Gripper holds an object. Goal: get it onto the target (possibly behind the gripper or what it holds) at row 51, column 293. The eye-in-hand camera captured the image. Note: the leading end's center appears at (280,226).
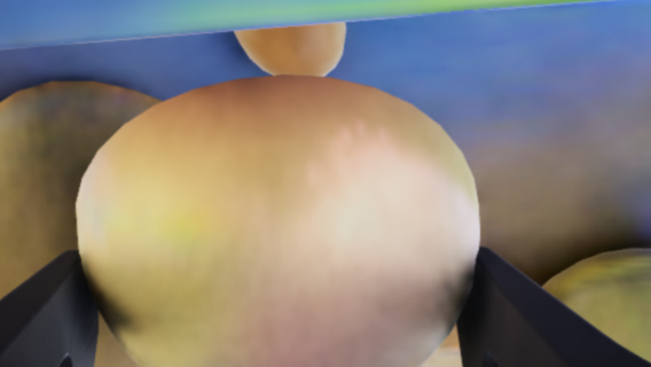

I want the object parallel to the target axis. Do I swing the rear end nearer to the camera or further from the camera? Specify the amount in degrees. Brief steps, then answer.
Leading end at (280,226)
20 mm back along its center line: (283,350)
If it were straight, that would be at (296,348)
The difference has a component of 1.1 px further from the camera
At about 4.47 px/mm, that's 1.1 / 4.47 = 0.2 mm
Its rear end leans asin(0.2 / 20) = 1° that way, so its leading end points nearer to the camera
Final answer: Nearer, 1°
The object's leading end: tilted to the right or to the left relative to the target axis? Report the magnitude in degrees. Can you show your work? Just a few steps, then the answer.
Leading end at (280,226)
20 mm back along its center line: (283,350)
If it were straight, that would be at (296,348)
The difference has a component of 13.8 px to the left
At about 8.08 px/mm, that's 13.8 / 8.08 = 1.7 mm
Its rear end leans asin(1.7 / 20) = 5° that way, so its leading end points to the right
Final answer: Right, 5°
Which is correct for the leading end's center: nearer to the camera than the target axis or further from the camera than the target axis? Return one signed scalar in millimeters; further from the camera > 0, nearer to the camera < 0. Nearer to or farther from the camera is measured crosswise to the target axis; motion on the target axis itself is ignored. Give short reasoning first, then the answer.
Leading end at (280,226), target at (293,51)
Gap along the axis ≈ 30.2 mm
Pushed straight on, it lands at (263,90)
Its miss has a component of 33.8 px further from the camera
Scale that way ≈ 4.81 px/mm
Offset = 33.8 / 4.81 = 7.0 mm
Final answer: 7.0
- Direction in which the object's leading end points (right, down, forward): [-0.02, -0.71, 0.70]
